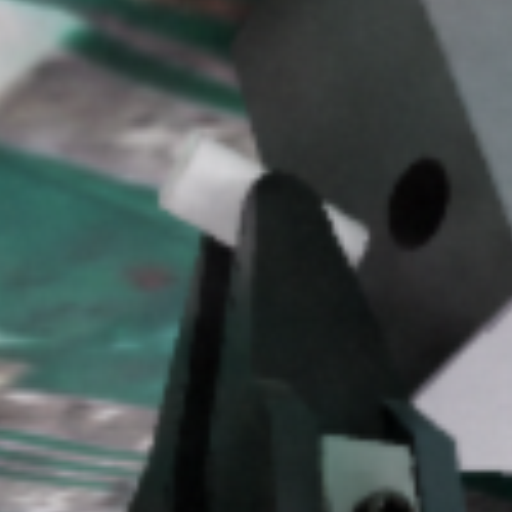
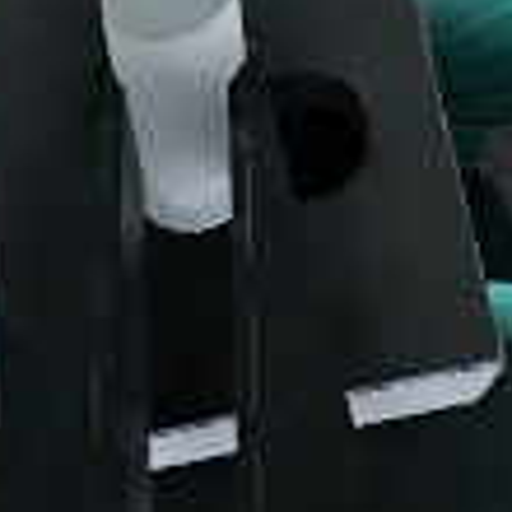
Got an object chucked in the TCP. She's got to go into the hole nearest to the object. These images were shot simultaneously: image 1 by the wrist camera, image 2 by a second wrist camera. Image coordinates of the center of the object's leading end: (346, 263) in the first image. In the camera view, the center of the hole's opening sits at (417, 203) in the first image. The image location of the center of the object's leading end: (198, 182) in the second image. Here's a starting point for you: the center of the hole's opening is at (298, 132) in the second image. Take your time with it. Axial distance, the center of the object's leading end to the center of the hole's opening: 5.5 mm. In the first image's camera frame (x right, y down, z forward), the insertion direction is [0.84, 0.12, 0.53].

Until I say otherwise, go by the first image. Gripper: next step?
Swing the object's rear end 18° down in the image and 17° towards the camera, pivoting on its leading end. Shift the object 8 mm up in the image and 4 mm towards the camera. Then push it straight in.
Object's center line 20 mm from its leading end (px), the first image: (190, 182)
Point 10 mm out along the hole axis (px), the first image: (343, 190)
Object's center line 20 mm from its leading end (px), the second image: (156, 8)
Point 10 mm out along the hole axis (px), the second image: (293, 104)
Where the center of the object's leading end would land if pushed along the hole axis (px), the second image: (204, 195)
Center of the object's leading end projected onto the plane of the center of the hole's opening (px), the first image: (386, 268)
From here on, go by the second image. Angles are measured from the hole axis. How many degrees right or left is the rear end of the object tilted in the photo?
4° left.
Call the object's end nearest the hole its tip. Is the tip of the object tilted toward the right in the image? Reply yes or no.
yes
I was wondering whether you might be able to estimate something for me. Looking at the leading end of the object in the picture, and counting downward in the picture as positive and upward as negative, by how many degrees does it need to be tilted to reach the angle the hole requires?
-24°
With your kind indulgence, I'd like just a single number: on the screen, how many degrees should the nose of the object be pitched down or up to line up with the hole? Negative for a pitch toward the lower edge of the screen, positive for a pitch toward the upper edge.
+24°
